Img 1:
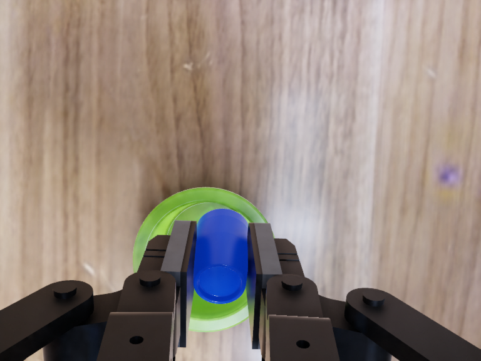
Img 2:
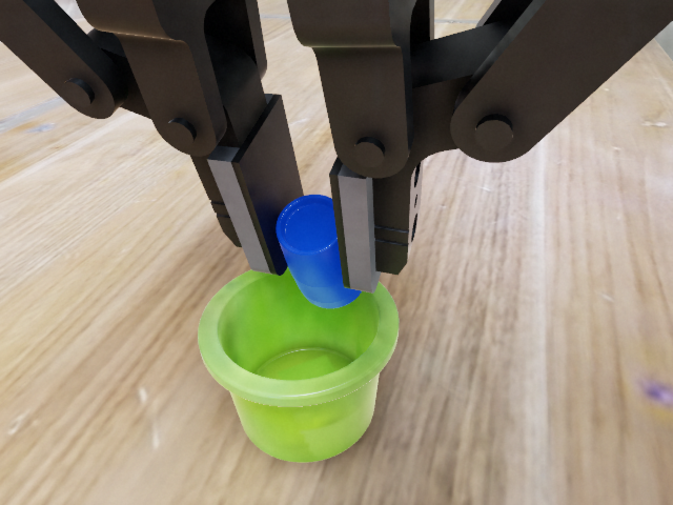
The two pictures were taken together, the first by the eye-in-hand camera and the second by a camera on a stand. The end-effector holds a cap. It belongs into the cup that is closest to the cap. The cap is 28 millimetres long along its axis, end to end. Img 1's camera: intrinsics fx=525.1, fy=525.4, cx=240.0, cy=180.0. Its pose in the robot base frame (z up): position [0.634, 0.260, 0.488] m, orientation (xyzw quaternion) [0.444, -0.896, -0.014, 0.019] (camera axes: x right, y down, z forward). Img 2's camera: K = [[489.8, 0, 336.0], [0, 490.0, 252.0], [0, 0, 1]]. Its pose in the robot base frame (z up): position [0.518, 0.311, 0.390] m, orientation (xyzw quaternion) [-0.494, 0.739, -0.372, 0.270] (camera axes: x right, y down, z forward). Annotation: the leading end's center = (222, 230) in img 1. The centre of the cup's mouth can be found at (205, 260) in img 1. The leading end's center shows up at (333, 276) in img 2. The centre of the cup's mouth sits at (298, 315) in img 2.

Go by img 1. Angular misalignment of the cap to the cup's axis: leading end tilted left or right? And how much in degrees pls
right, 1°
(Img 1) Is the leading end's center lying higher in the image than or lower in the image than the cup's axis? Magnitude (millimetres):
higher, 11.3 mm
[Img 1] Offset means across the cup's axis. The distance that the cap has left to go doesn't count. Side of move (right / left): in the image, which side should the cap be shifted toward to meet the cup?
Left
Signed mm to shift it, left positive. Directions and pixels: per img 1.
6.2 mm
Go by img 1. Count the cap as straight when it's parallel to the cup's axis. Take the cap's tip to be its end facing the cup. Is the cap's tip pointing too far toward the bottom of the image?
No
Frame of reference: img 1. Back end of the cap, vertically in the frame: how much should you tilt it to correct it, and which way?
27°, up
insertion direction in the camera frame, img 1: [-0.02, -0.04, 1.00]
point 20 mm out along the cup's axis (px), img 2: (292, 252)
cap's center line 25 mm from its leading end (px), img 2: (312, 229)
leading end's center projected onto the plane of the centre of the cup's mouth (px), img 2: (333, 291)
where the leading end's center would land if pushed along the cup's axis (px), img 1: (223, 228)
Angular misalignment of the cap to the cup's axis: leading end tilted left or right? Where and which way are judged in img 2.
right
